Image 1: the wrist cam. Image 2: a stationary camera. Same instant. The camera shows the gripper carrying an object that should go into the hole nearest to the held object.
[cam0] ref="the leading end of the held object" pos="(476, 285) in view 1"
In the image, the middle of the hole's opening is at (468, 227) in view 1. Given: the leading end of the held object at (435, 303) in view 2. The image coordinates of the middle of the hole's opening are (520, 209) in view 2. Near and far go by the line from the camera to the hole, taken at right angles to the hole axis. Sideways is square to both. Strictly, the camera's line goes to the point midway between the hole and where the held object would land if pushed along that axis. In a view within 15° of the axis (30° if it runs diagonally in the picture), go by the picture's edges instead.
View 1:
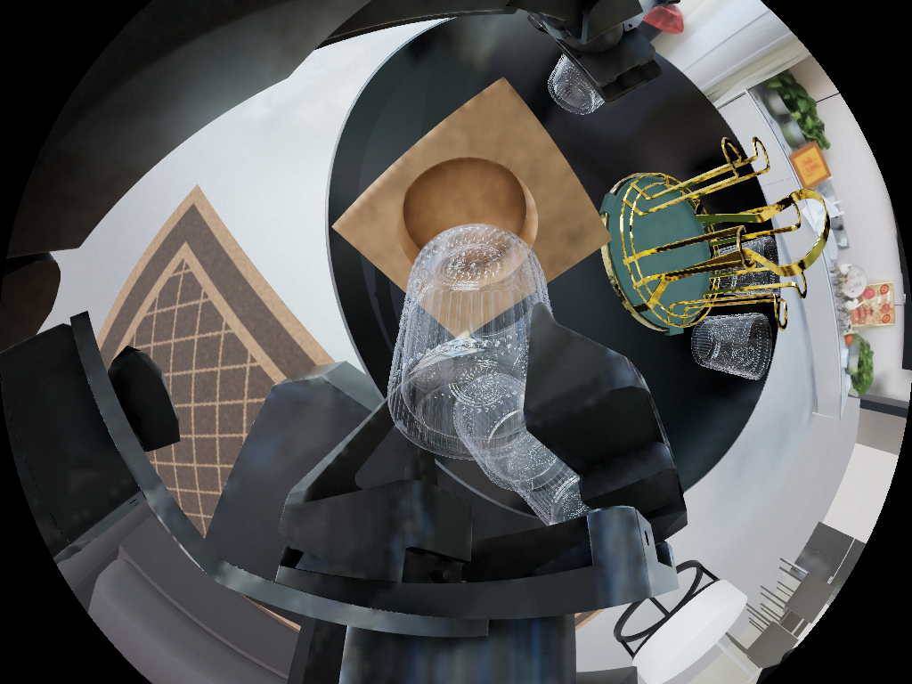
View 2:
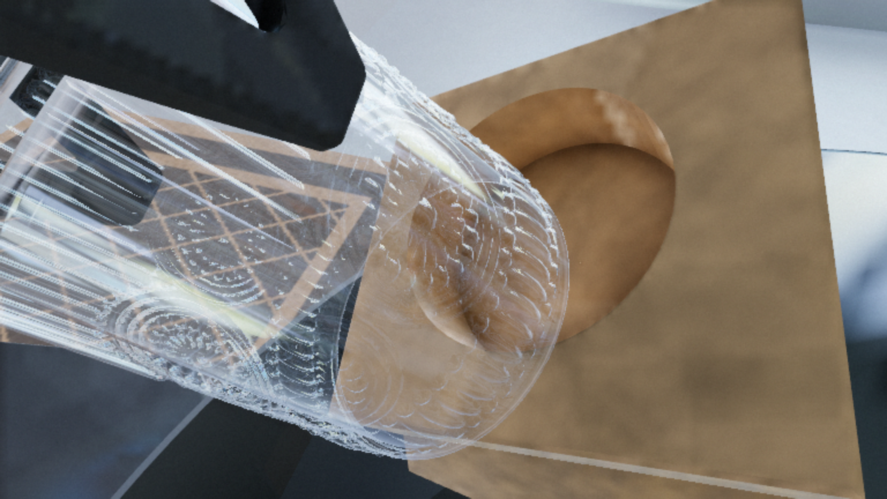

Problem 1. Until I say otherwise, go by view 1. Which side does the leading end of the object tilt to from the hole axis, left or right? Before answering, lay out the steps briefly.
Leading end at (476, 285)
50 mm back along its center line: (477, 339)
If it were straight, that would be at (485, 338)
The difference has a component of 8.9 px left
At about 2.13 px/mm, that's 8.9 / 2.13 = 4.2 mm
Its back end leans asin(4.2 / 50) = 5° that way, so its leading end points right
=> right
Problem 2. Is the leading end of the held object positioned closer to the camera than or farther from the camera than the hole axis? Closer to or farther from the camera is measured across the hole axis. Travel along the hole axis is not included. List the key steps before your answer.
View 1: leading end at (476, 285), hole at (468, 227)
View 2: leading end at (435, 303), hole at (520, 209)
Let g be the gap along the axis, d the offset away from view 1's camera, and s the offset to the right in view 1
s ≈ -1.3 mm
In view 1 it looks 34.9 mm out along the axis: 0.34 g + 0.94 d + 0.01 s = 34.9
In view 2 it looks -1.5 mm out along the axis: 0.65 g - 0.21 d - 0.73 s = -1.5
Solving: g = 7.4 mm, d = 34.5 mm
=> farther
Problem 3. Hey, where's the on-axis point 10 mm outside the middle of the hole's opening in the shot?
(469, 233)
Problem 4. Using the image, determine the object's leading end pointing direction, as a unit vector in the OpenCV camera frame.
[0.05, -0.65, 0.76]
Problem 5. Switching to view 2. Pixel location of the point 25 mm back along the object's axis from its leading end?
(367, 264)
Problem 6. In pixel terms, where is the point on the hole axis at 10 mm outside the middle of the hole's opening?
(502, 192)
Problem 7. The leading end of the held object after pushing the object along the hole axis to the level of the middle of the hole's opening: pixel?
(450, 312)
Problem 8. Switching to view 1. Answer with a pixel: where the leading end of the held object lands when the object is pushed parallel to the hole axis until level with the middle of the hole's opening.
(475, 279)
